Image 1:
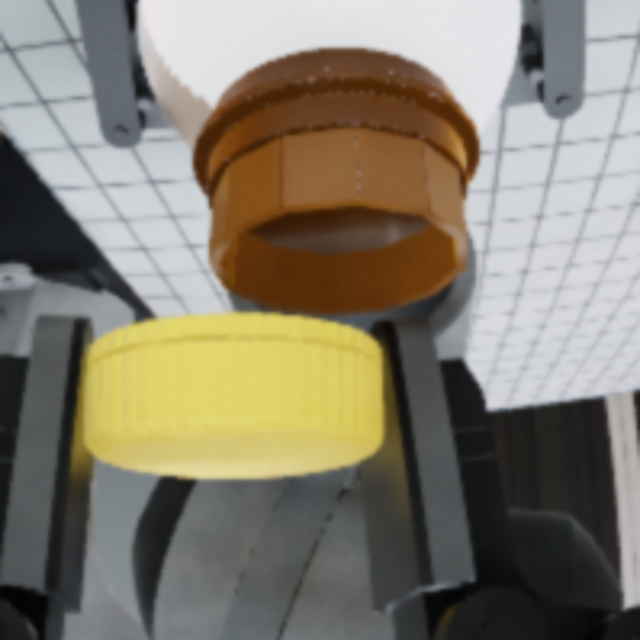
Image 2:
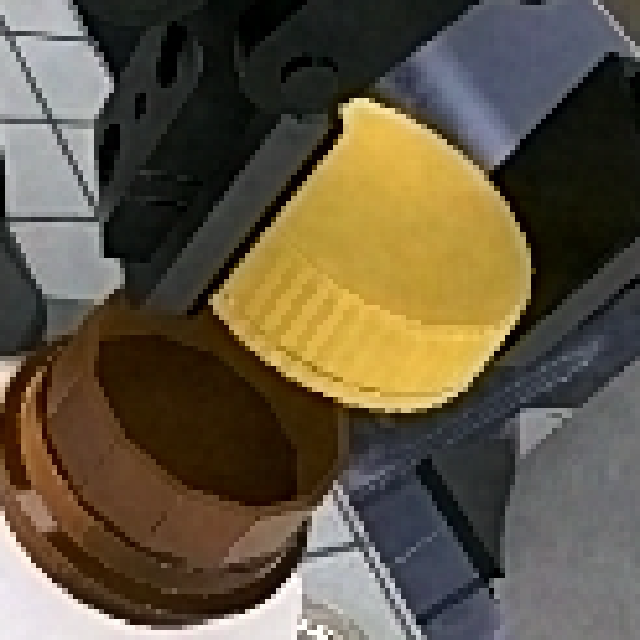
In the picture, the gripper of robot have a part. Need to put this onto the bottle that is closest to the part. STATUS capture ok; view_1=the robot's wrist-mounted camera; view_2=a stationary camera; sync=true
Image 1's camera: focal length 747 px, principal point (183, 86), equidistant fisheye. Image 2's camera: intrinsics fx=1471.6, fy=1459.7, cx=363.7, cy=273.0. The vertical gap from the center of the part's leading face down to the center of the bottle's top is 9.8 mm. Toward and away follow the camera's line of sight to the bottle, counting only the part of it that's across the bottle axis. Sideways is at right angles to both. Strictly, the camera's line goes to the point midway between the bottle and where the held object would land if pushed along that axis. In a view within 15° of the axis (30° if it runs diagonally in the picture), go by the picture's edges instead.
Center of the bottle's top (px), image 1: (340, 267)
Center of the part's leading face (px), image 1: (233, 361)
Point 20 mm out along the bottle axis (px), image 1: (341, 417)
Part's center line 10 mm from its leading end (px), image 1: (233, 432)
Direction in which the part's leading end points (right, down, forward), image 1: [0.03, -0.79, 0.61]
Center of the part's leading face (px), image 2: (336, 279)
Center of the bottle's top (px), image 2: (221, 389)
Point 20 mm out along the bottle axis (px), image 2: (311, 277)
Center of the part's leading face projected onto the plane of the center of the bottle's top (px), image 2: (295, 330)
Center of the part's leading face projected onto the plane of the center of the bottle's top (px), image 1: (237, 296)
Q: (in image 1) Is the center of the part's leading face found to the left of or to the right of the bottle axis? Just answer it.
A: Left
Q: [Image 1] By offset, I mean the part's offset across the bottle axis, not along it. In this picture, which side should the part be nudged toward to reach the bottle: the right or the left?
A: It should be nudged toward the right.
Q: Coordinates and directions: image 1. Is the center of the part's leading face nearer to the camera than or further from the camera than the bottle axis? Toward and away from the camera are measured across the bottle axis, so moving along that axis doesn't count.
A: Further
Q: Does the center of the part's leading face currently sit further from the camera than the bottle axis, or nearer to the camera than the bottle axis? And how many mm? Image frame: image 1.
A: 9.9 mm further
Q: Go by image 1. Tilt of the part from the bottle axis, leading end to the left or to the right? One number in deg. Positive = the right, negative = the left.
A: -3
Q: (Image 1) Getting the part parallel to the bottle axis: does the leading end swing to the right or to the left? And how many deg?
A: 3° right
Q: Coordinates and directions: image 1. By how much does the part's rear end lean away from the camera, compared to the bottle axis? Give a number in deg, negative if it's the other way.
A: 2
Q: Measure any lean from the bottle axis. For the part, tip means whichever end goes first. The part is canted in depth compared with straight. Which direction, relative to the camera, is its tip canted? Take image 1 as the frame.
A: Toward the camera
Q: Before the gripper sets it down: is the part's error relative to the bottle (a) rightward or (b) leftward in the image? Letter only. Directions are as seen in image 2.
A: a
